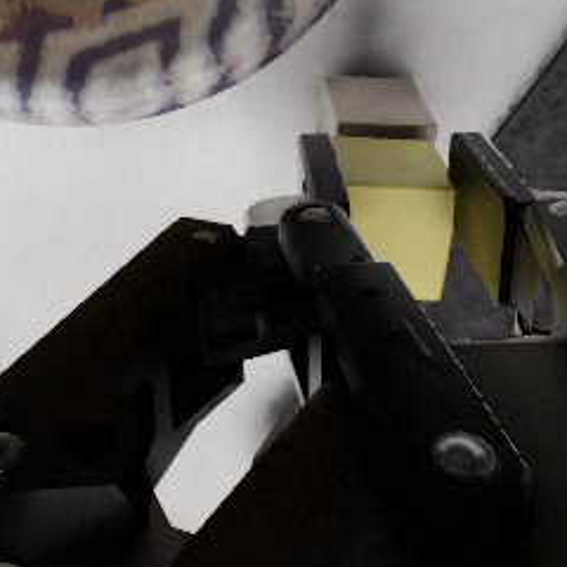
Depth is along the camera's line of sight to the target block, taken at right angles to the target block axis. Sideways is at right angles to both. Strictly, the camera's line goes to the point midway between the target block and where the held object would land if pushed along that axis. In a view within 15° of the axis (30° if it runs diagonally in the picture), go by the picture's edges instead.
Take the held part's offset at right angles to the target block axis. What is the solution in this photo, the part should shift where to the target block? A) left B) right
B

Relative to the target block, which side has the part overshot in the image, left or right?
Left

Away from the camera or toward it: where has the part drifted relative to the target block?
Away from it

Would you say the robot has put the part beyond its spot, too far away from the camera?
Yes

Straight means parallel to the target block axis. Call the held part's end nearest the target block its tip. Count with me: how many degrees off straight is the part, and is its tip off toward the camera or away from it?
8 degrees, away from the camera.

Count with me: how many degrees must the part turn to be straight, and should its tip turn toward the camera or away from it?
8 degrees, toward the camera.

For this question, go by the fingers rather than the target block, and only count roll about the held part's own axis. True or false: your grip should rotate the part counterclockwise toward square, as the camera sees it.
True
